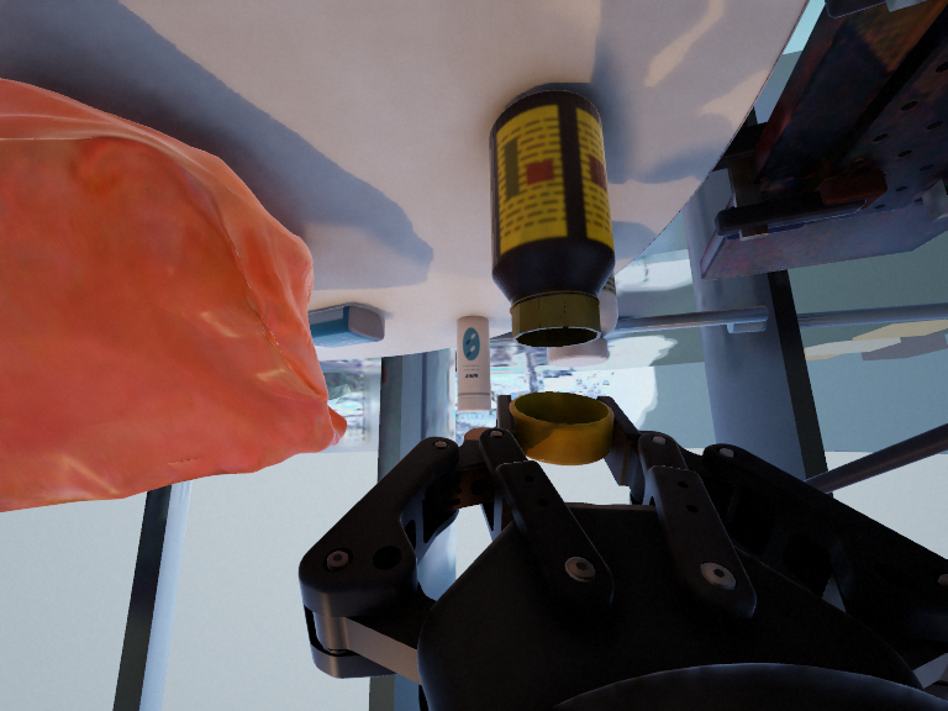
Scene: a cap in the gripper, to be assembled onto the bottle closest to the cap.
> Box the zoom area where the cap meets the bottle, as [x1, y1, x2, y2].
[440, 280, 630, 470]
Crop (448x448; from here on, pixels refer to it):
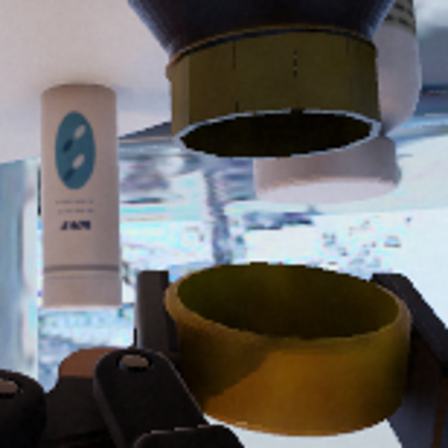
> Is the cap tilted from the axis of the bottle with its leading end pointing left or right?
right
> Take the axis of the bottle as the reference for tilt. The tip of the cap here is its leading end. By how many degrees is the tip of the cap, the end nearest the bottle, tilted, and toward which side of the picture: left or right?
7° to the right
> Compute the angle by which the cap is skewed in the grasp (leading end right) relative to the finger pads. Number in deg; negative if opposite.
0
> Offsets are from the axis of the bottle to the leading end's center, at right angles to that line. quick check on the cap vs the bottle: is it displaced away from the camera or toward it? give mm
away from the camera, 4 mm
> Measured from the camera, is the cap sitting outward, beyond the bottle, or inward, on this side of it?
Outward
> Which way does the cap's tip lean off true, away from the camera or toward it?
Toward
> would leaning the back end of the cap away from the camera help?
no
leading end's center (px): [284, 295]
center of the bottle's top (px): [274, 138]
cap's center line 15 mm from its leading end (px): [279, 374]
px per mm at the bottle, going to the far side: 1.3
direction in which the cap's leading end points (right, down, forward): [0.01, -0.98, -0.22]
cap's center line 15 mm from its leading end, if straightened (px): [289, 383]
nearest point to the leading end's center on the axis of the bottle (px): [284, 293]
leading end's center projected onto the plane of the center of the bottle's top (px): [274, 143]
